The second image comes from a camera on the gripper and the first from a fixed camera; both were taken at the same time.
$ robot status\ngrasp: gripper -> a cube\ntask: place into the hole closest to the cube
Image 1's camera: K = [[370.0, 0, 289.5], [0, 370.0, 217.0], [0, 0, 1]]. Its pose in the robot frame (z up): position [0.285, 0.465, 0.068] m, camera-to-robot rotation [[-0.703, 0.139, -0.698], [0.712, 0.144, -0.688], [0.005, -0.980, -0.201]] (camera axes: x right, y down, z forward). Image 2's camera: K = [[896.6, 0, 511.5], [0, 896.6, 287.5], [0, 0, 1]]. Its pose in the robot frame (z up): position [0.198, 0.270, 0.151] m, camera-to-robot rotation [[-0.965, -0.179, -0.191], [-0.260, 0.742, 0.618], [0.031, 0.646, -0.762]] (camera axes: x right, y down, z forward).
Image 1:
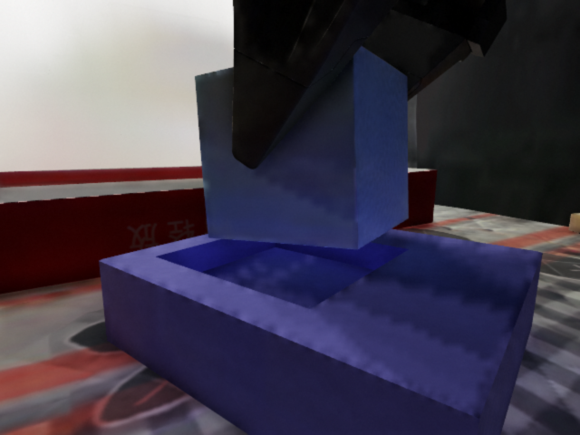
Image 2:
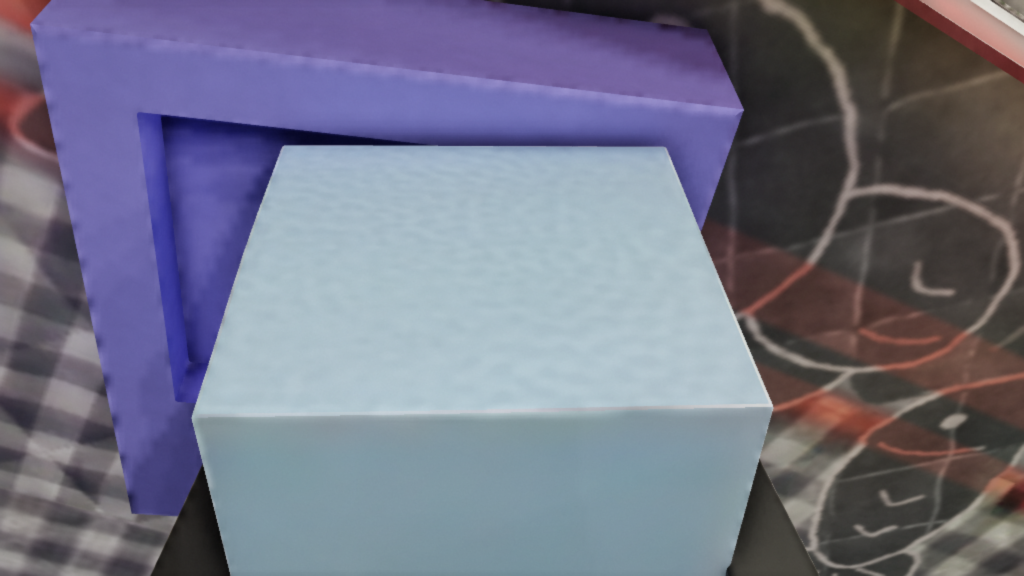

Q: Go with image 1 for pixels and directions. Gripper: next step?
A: Swing the cube's back end 3° right and 3° to the near side, pivoting on its leading end. Twist it 7° clockwise, as seen from its back end. Shift the cube 10.2 mm left and 21.0 mm to the near side. Then guide it straight in.
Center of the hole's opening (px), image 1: (286, 252)
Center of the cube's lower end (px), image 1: (314, 228)
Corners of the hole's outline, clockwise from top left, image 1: (154, 256), (275, 224), (409, 249), (310, 309)
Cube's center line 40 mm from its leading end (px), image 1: (309, 127)
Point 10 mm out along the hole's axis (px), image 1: (286, 225)
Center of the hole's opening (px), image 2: (343, 292)
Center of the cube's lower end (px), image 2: (475, 302)
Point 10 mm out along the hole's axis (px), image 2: (336, 331)
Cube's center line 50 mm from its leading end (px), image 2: (483, 534)
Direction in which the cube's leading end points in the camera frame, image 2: [-0.05, -0.58, 0.81]
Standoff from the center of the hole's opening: 4.1 mm
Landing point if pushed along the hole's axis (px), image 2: (475, 286)
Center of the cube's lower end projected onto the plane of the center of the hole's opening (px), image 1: (314, 238)

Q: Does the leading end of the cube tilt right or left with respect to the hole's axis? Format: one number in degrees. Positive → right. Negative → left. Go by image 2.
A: -1

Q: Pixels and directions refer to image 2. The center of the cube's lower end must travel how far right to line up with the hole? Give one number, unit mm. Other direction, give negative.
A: -23.1

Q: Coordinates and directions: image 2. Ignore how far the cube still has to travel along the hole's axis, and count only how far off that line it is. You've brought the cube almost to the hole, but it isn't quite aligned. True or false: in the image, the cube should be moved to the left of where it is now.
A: True
